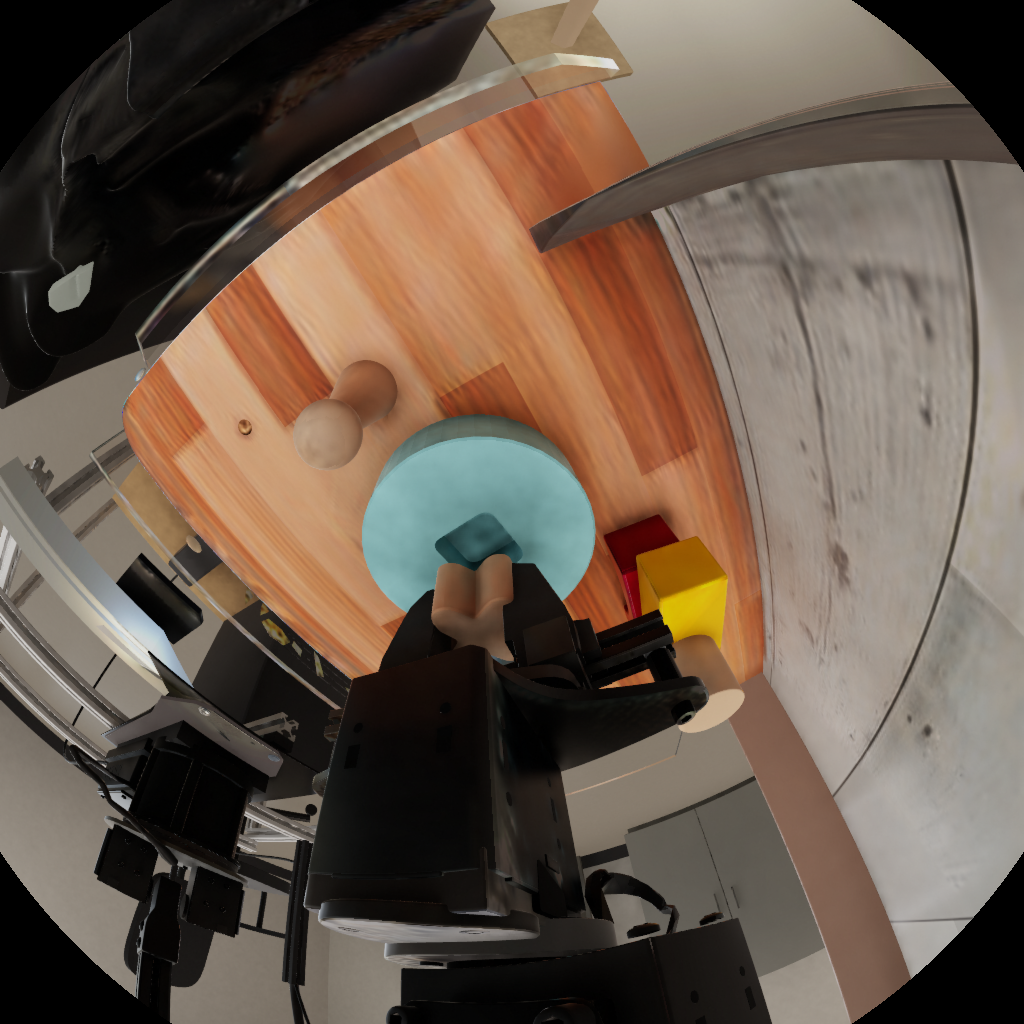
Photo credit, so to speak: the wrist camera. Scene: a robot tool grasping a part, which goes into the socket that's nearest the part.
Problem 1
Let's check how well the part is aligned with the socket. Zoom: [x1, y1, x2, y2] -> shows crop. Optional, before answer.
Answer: [380, 460, 620, 700]
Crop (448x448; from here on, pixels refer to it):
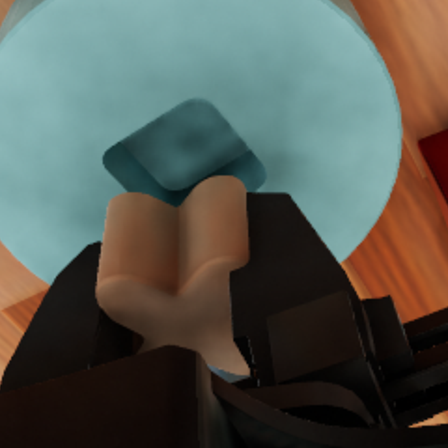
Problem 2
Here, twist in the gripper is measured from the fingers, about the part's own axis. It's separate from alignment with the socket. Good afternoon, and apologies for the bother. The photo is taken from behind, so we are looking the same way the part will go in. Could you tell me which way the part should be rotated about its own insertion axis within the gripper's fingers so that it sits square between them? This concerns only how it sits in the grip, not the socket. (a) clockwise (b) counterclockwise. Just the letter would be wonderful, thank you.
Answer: b
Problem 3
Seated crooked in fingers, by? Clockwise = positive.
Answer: +10°
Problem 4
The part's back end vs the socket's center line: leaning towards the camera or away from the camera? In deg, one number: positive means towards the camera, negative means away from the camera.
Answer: 5
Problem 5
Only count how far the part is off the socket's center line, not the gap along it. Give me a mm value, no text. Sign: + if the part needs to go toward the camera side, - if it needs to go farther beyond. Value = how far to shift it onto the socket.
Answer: 2.8
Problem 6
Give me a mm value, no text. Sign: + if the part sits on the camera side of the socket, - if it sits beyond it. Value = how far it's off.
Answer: -2.8
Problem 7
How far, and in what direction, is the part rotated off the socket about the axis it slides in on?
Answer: 23 degrees clockwise
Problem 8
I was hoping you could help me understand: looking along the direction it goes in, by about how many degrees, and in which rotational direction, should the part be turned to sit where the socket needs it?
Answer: 23° counterclockwise
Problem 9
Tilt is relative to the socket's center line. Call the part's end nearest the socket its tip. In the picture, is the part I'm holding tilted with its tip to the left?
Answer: No
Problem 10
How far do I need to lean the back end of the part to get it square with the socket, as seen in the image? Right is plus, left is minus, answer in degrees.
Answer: 2°
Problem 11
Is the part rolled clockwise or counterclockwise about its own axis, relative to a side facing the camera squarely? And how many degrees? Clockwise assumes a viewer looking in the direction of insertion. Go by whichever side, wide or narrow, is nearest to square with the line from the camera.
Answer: 13° counterclockwise
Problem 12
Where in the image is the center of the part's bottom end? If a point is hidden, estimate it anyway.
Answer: (188, 241)
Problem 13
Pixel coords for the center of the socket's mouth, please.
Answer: (185, 168)
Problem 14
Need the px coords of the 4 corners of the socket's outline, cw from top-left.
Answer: (94, 157), (200, 89), (275, 179), (173, 238)
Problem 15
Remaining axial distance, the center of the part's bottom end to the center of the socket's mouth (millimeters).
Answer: 19.8 mm
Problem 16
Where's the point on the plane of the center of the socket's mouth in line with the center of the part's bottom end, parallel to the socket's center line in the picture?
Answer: (184, 179)
